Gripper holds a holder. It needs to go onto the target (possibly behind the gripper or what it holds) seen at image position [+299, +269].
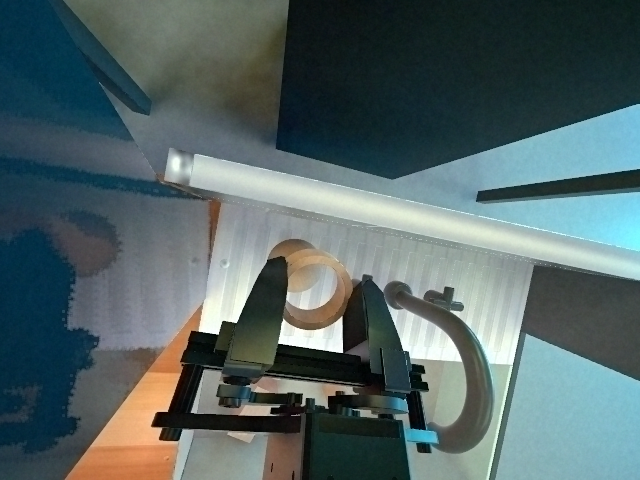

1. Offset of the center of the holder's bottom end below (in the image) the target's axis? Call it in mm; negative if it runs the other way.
2.6
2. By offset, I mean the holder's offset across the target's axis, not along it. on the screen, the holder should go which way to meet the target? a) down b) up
b
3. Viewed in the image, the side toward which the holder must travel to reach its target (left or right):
Left
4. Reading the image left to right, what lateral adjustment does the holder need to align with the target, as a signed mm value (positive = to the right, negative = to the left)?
-1.8 mm
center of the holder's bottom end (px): (310, 283)
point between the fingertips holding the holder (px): (319, 274)
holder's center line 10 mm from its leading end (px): (313, 290)
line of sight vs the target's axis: 14.2°
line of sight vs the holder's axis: 22.9°
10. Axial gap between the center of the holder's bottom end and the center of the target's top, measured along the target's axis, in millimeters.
Can't tell exactly from nearly end-on: about 22 to 40 mm. A look from the side would help.
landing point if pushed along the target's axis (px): (301, 273)
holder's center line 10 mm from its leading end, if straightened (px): (313, 287)
